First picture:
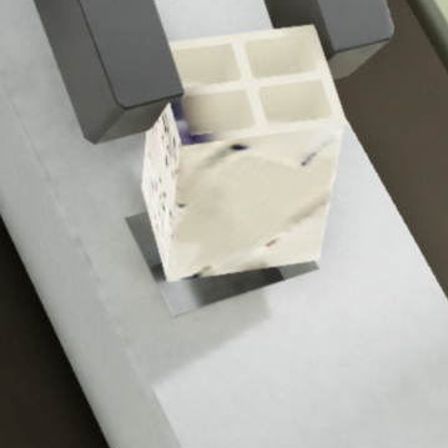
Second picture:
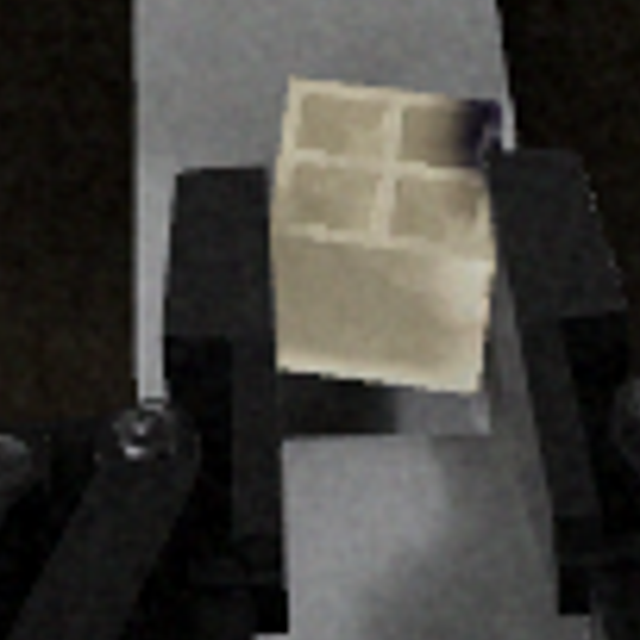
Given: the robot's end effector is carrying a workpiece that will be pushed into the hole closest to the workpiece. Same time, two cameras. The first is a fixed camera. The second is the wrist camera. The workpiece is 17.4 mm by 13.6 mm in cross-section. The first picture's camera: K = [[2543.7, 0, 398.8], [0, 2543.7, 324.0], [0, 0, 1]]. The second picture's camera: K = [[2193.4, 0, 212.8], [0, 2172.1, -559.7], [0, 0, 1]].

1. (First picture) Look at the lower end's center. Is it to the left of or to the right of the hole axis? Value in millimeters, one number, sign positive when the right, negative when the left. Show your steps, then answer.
Lower end at (230, 221), hole at (221, 243)
Gap along the axis ≈ 6.4 mm
Pushed straight in, it lands at (226, 254)
Its miss has a component of 5.8 px to the right
Scale that way ≈ 8.85 px/mm
Offset = 5.8 / 8.85 = 0.7 mm
Answer: 0.7
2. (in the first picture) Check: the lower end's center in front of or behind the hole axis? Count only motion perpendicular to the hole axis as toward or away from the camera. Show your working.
The first picture: lower end at (230, 221), hole at (221, 243)
The second picture: lower end at (381, 303), hole at (378, 354)
Let g be the gap along the axis, d the offset away from the first picture's camera, and s the offset to the right in the first picture
s ≈ 0.7 mm
In the first picture it looks 2.5 mm out along the axis: 0.58 g + 0.82 d = 2.5
In the second picture it looks 4.1 mm out along the axis: 0.42 g - 0.85 d + 0.31 s = 4.1
Solving: g = 6.3 mm, d = -1.4 mm
Answer: in front
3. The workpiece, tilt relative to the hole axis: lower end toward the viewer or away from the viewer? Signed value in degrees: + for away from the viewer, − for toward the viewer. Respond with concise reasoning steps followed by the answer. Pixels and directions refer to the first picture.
Lower end at (230, 221)
20 mm back along its center line: (246, 108)
If it were straight, that would be at (245, 111)
The difference has a component of 3.0 px away from the viewer
At about 7.54 px/mm, that's 3.0 / 7.54 = 0.4 mm
Its tail end leans asin(0.4 / 20) = 1° that way, so its lower end points toward the viewer
Answer: -1
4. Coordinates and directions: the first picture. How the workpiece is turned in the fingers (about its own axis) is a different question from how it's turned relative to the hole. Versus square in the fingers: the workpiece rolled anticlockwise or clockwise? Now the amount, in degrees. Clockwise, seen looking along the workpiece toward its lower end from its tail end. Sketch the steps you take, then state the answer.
Across its lower end, its midline runs from (153, 232) to (306, 210)
Square in the fingers, that would run from (157, 242) to (302, 201)
So it's rolled about 9° clockwise
Answer: clockwise, 9 degrees
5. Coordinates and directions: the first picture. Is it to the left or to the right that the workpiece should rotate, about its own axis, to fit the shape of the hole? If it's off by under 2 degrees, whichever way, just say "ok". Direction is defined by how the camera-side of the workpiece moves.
right
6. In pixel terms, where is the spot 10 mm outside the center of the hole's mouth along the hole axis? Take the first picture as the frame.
(228, 191)
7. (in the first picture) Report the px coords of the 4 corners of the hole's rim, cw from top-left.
(124, 218), (268, 174), (319, 269), (172, 316)
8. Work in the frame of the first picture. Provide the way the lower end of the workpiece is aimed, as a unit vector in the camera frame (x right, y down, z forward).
[-0.14, 0.56, 0.82]
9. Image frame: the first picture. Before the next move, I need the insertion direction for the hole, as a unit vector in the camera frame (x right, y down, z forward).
[-0.13, 0.54, 0.83]
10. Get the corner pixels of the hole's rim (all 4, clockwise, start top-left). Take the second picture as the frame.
(272, 281), (471, 274), (490, 431), (280, 439)
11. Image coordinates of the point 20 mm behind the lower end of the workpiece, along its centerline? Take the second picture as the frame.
(387, 191)
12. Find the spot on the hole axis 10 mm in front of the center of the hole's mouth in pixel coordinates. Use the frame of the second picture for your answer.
(382, 301)
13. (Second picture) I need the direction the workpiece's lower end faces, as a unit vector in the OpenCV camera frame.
[0.03, 0.73, 0.69]
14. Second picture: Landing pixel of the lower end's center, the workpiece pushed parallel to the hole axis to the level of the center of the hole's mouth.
(378, 337)
